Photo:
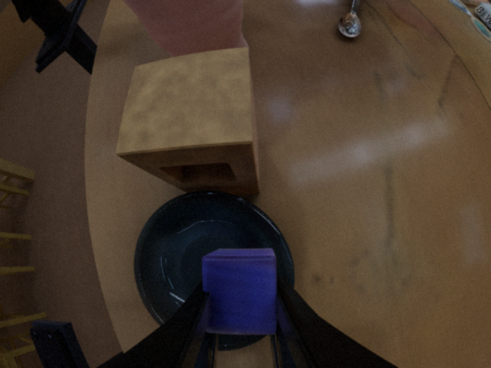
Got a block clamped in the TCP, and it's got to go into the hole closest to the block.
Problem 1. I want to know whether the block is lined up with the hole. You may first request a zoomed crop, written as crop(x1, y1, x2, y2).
crop(70, 88, 350, 368)
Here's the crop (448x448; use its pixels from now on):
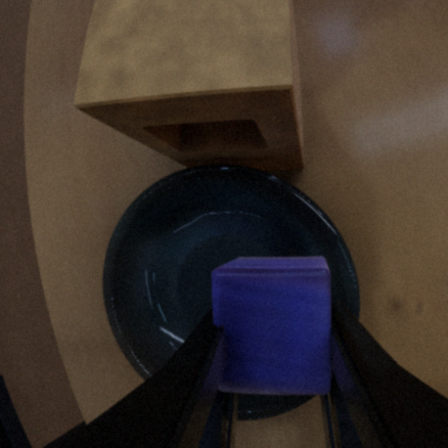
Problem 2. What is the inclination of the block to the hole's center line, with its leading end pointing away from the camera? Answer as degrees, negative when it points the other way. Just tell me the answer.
-1
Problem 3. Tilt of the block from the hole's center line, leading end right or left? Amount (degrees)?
0°
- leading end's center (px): [275, 262]
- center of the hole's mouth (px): [211, 138]
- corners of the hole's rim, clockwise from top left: [139, 126], [253, 119], [269, 148], [181, 152]
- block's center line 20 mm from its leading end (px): [277, 334]
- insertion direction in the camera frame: [-0.03, -0.98, 0.21]
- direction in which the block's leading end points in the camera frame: [-0.02, -0.98, 0.19]
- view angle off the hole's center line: 75°
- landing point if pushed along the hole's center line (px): [272, 137]
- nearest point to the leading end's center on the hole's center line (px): [211, 262]
